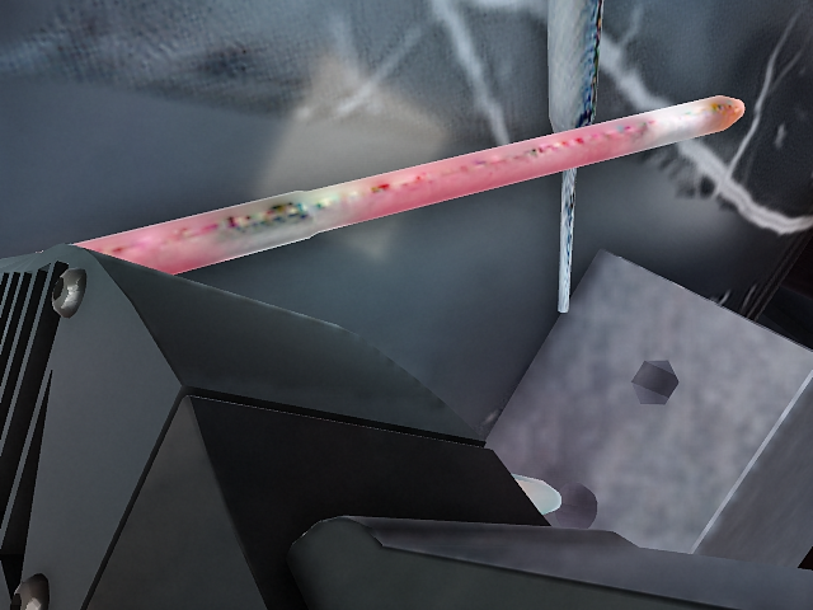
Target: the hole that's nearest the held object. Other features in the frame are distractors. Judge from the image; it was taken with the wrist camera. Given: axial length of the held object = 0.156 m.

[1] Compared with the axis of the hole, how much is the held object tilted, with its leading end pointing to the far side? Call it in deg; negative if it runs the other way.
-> -4

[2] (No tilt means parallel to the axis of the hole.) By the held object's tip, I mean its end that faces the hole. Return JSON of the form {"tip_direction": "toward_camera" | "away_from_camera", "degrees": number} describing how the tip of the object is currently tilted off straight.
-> {"tip_direction": "toward_camera", "degrees": 4}

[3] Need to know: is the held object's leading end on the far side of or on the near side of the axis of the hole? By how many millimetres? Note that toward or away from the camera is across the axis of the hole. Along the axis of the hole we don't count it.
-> Far side, 2.4 mm

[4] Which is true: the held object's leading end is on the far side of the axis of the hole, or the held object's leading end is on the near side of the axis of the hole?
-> Far side

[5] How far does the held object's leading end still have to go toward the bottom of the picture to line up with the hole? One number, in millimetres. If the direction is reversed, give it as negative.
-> 0.4

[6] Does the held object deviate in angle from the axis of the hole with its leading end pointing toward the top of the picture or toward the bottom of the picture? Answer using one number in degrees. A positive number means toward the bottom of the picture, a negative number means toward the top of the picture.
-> 0
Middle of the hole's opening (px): (575, 506)
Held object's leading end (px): (554, 500)
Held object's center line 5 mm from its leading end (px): (538, 497)
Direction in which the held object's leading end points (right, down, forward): [0.78, 0.29, 0.55]
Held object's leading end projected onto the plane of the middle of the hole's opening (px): (566, 502)
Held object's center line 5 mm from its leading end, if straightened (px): (540, 497)
